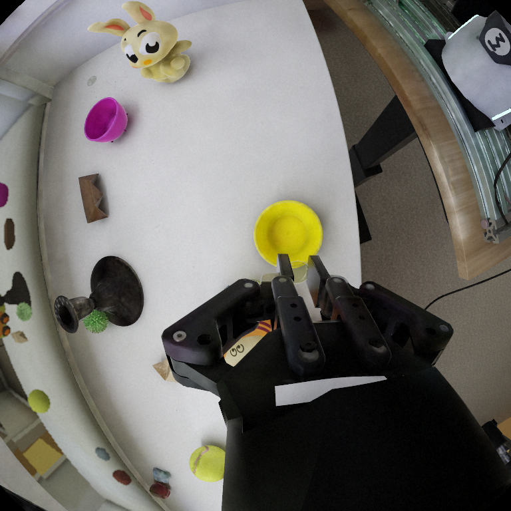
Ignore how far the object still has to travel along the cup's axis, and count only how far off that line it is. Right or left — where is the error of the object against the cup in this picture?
Right
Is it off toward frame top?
No
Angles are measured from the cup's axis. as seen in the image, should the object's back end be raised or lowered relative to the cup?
it should be raised.
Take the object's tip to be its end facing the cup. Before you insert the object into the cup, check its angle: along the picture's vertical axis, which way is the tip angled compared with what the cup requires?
Up
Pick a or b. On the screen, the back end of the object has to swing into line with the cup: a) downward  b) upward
b
